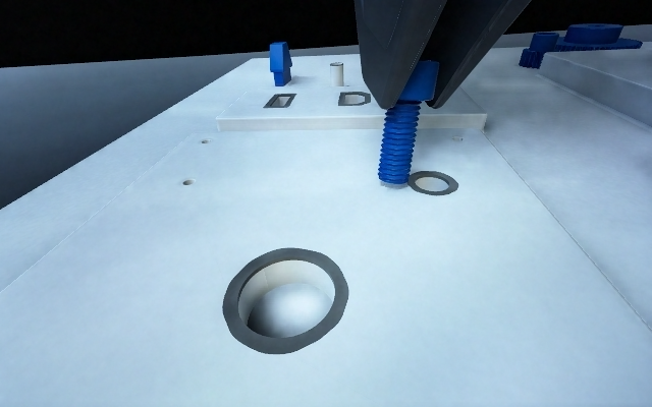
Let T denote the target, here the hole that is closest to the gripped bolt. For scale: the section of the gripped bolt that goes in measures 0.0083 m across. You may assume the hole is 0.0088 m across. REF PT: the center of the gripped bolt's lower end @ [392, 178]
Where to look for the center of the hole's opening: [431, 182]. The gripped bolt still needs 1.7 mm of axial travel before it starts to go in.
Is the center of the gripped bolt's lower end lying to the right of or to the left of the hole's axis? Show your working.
Bottom at [392, 178], hole at [431, 182]
Gap along the axis ≈ 1.7 mm
Pushed straight in, it lands at [392, 183]
Its miss has a component of 39.1 px left
Scale that way ≈ 3.88 px/mm
Offset = 39.1 / 3.88 = 10.1 mm
Answer: left

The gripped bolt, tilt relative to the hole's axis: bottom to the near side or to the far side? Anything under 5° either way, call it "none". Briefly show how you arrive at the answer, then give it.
If it were straight, the gripped bolt would be seen about 60° from end-on
It's seen about 72° from end-on
Its top leans 72 - 60 = 12° to the far side, so its bottom points to the near side
Answer: near side

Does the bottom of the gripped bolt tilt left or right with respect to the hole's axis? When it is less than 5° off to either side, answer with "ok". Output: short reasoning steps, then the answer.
Bottom at [392, 178]
20 mm back along its center line: [404, 98]
If it were straight, that would be at [399, 102]
The difference has a component of 3.2 px right
At about 4.42 px/mm, that's 3.2 / 4.42 = 0.7 mm
Its top leans asin(0.7 / 20) = 2° that way, so its bottom points left
Answer: ok

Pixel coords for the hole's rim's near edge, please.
[431, 191]

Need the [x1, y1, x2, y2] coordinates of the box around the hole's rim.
[415, 174, 449, 191]

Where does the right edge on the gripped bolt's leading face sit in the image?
[408, 180]

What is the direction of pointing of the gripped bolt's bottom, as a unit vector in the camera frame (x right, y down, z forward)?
[-0.04, 0.91, 0.41]

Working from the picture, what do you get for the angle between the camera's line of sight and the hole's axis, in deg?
60

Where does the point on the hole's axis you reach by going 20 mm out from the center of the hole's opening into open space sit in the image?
[445, 107]

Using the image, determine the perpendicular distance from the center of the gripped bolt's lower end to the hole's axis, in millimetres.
10.5
